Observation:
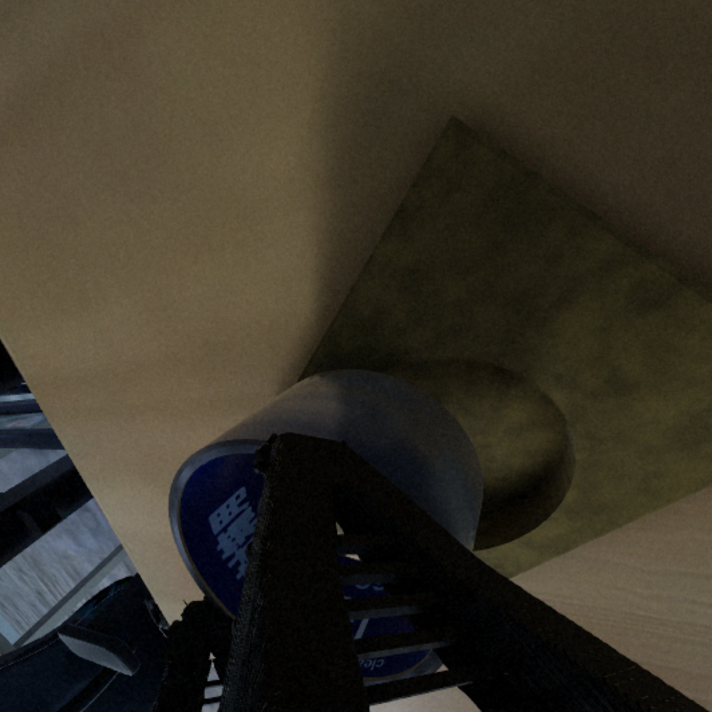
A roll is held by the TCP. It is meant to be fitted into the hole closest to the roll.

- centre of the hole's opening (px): [432, 469]
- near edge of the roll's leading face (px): [384, 373]
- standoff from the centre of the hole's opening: 19 mm
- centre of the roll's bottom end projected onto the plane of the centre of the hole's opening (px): [366, 457]

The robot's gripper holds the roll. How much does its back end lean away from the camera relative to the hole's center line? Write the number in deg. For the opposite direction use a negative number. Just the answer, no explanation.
-2

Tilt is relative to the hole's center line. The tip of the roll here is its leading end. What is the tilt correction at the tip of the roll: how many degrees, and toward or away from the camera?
2° toward the camera

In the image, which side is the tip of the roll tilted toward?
Right

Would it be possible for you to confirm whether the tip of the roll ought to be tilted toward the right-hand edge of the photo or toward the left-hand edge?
It ought to be tilted toward the left-hand edge.

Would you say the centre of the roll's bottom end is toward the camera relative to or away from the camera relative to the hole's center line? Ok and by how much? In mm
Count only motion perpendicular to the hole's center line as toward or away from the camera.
away, 3 mm
